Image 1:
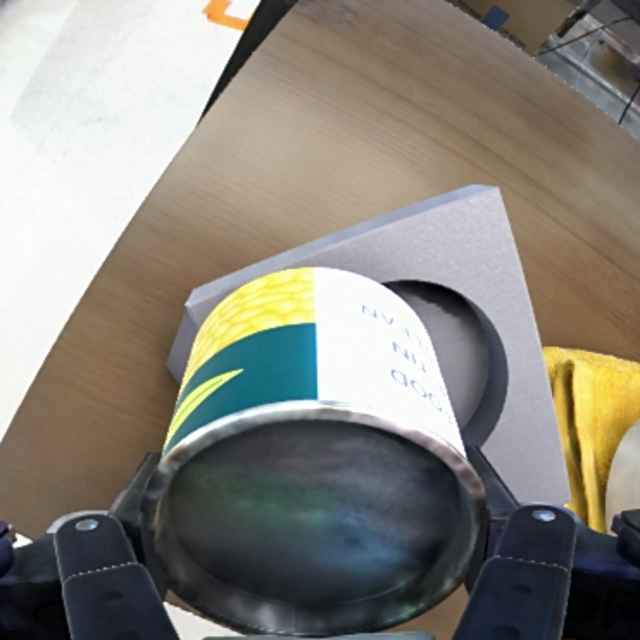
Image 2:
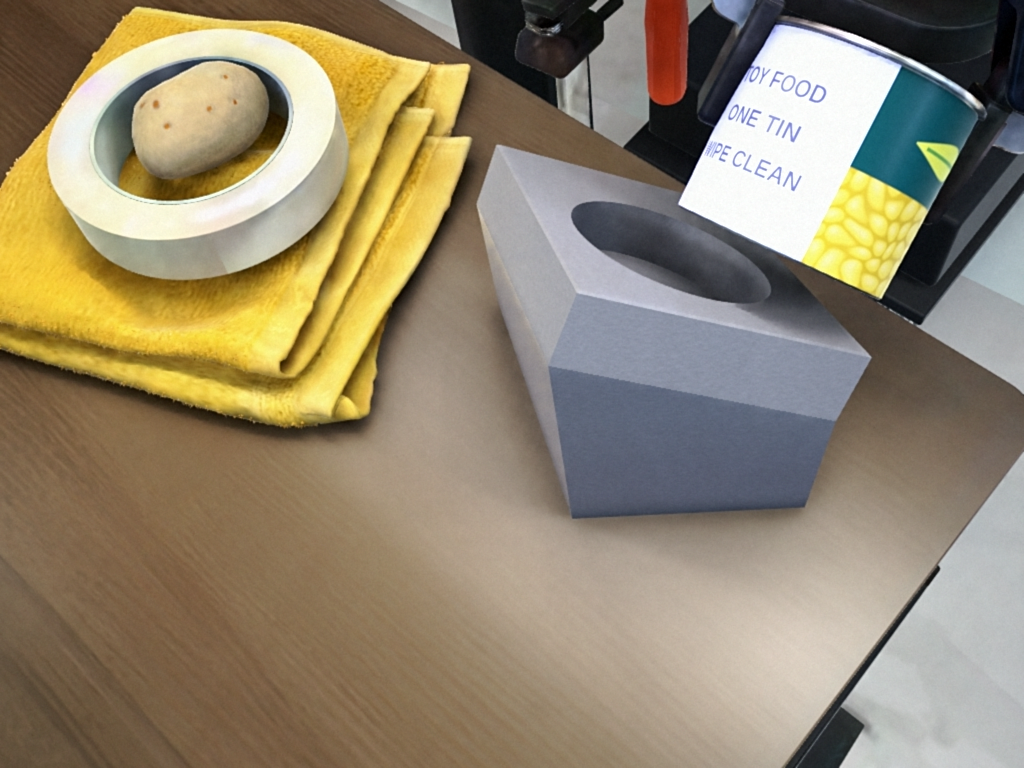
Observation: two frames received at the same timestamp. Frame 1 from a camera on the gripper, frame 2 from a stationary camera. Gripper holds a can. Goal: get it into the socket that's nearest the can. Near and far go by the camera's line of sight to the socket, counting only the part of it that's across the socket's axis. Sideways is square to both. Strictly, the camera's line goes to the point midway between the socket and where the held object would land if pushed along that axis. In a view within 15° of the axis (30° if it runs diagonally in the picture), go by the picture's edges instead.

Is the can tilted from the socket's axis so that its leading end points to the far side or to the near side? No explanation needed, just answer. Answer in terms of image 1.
Near side
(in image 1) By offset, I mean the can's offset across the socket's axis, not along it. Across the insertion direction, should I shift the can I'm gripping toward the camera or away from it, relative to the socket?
I should shift it away from the camera.
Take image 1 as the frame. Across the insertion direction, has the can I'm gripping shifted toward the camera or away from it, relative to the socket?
It has shifted toward the camera.
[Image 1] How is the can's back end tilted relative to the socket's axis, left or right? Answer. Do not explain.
Left
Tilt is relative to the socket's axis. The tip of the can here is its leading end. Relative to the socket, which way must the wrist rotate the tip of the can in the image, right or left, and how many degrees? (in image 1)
Left, 9.9 degrees
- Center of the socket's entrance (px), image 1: [404, 390]
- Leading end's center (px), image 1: [312, 380]
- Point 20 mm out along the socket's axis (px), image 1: [421, 417]
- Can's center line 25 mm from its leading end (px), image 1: [313, 442]
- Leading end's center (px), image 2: [776, 252]
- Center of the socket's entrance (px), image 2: [671, 249]
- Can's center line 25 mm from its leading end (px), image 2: [818, 172]
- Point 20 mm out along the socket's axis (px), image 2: [697, 188]
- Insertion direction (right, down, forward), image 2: [-0.32, 0.83, 0.46]
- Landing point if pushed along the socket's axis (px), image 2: [758, 291]
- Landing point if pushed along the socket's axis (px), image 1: [308, 365]
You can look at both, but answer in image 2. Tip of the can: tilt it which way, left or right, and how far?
1.7° to the right
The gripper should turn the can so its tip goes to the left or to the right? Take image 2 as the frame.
So the tip goes to the right.
